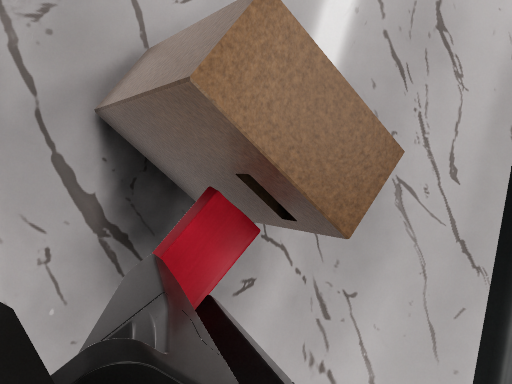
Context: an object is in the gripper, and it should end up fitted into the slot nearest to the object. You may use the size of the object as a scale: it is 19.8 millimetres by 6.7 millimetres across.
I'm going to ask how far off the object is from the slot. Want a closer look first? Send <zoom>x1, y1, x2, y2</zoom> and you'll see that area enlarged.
<zoom>140, 130, 330, 320</zoom>
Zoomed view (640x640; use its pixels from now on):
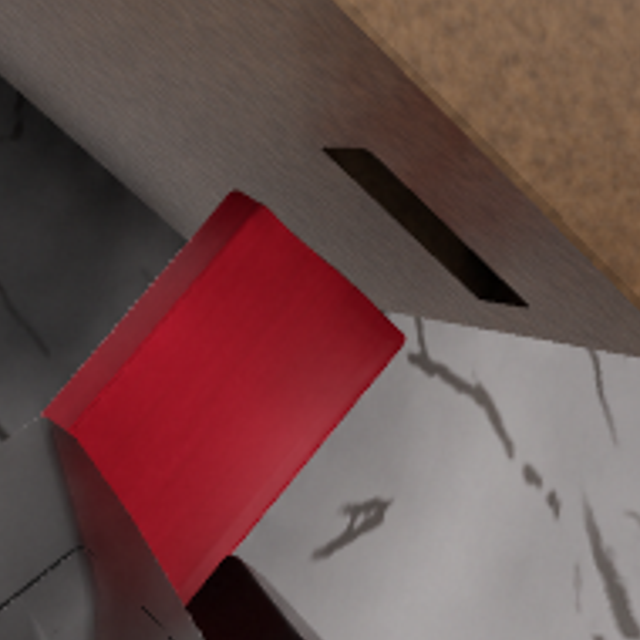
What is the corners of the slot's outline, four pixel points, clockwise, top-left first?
[318, 146], [367, 148], [533, 309], [479, 300]
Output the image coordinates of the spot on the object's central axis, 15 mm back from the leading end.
[212, 395]
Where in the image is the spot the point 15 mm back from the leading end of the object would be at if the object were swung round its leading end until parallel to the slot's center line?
[222, 401]
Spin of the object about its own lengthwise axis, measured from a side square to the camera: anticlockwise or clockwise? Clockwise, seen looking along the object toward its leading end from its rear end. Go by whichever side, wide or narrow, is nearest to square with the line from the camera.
Clockwise
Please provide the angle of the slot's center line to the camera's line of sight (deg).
73
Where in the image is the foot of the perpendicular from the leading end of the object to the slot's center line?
[383, 288]
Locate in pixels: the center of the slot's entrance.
[426, 228]
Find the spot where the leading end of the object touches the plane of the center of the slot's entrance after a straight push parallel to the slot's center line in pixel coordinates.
[366, 203]
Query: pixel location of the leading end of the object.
[324, 261]
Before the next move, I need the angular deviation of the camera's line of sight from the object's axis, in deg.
85
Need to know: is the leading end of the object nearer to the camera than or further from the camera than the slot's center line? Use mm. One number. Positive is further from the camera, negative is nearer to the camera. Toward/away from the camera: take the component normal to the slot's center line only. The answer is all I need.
+4.5
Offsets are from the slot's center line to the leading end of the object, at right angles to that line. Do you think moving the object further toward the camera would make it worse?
No
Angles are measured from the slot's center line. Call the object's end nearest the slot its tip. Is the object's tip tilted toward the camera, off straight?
Yes.
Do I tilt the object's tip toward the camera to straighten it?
No.
